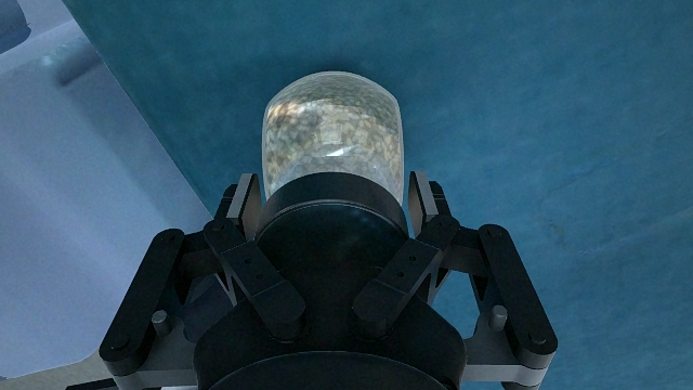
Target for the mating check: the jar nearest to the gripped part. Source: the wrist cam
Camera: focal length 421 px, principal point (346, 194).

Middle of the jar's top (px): (334, 225)
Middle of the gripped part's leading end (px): (332, 233)
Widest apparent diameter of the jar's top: 131 px
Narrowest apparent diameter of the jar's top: 100 px
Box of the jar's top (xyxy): [269, 170, 400, 271]
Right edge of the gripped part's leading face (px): (406, 234)
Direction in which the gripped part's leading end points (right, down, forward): [-0.01, -0.59, 0.81]
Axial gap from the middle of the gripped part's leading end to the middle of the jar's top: 8.4 mm
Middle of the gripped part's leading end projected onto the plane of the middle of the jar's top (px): (333, 221)

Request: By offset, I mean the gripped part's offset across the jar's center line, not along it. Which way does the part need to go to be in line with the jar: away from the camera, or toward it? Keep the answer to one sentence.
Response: It needs to go away from the camera.

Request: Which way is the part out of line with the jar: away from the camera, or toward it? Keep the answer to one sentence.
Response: It is out of line toward the camera.
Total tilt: 1°
